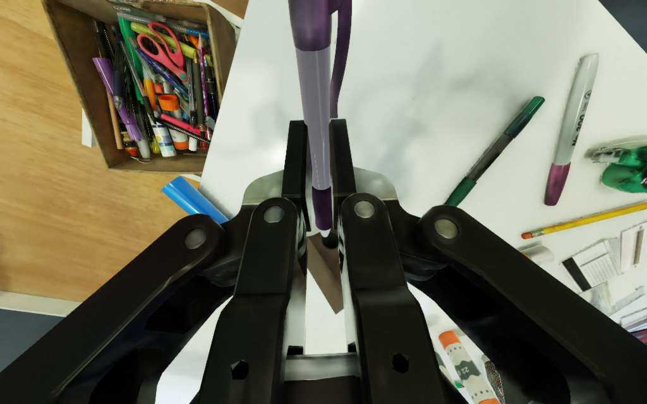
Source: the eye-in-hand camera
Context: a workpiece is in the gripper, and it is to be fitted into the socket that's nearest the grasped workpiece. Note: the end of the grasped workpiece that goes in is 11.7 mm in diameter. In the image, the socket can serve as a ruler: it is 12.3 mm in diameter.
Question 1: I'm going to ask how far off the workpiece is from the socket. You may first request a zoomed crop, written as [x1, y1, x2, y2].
[270, 180, 370, 280]
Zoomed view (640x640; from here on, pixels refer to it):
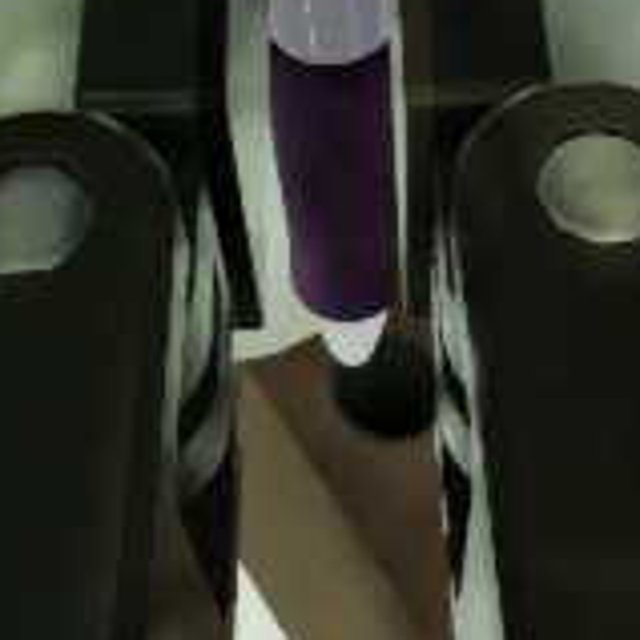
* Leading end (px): (352, 349)
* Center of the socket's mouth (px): (390, 388)
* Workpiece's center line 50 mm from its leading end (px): (332, 44)
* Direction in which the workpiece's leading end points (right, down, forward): [0.04, 0.62, 0.79]
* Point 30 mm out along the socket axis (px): (439, 232)
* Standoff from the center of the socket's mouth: 2.8 mm
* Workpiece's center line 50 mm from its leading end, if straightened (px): (431, 37)
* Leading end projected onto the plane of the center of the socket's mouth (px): (349, 362)

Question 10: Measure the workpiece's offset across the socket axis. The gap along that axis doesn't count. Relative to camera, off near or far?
Far

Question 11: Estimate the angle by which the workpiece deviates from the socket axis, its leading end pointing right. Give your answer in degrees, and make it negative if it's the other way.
+8.6

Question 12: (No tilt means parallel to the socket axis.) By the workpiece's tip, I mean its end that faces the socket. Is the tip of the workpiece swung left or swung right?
It's swung right.

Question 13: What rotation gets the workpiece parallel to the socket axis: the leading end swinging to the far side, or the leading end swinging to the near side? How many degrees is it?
Near side, 3.6°

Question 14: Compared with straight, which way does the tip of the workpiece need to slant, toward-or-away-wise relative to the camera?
Toward the camera
